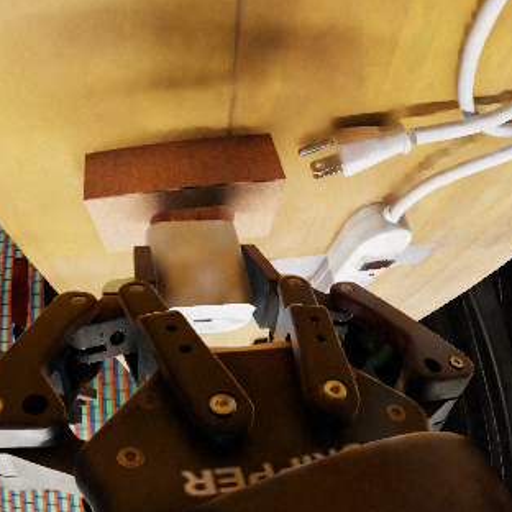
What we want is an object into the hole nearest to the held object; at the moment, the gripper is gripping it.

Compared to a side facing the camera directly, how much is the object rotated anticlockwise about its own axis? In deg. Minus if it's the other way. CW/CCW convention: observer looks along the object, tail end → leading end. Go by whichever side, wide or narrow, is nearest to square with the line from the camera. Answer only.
-13.5

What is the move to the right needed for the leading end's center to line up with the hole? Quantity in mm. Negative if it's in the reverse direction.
3

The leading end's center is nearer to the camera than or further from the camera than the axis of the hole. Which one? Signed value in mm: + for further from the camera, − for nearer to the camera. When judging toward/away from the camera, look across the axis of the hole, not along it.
-11

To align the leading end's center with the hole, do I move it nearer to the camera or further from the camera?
Further

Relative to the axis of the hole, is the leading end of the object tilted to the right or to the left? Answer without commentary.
Left

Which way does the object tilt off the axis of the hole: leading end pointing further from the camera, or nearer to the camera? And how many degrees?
Further, 6.9 degrees

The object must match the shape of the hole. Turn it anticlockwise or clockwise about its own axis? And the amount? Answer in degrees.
Anticlockwise, 9.4 degrees

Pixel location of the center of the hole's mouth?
(192, 223)

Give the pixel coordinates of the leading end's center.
(185, 213)

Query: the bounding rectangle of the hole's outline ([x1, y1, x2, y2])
[149, 205, 234, 240]

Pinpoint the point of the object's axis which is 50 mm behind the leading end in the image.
(200, 304)

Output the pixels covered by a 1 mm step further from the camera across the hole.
1.0

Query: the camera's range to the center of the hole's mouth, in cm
19.2 cm

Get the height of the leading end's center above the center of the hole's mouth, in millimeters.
0 mm

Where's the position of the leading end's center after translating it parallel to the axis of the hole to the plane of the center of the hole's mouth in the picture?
(185, 212)

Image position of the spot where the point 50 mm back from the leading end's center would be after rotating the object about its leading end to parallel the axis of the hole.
(198, 309)
